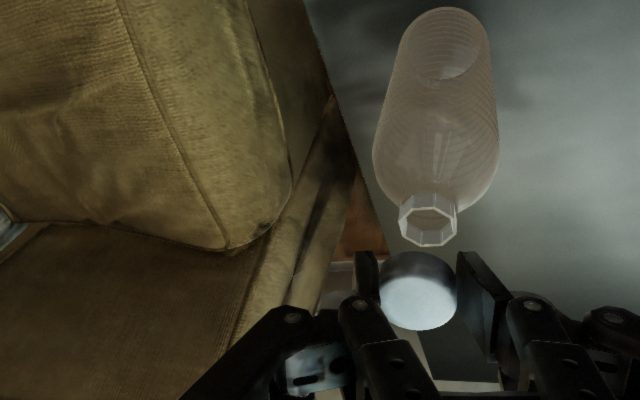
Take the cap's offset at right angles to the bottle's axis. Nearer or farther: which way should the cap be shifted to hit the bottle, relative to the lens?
Nearer

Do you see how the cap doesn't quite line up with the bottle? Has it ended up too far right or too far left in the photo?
It's ended up too far left.

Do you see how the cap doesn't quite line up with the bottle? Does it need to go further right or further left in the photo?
It needs to go further right.

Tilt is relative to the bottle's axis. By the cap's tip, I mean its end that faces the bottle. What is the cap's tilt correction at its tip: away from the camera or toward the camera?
The tip needs 7° toward the camera.

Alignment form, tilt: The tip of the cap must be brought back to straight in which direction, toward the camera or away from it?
The tip must be brought back 7° toward the camera.

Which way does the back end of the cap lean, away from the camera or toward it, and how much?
Toward the camera, 7 degrees.
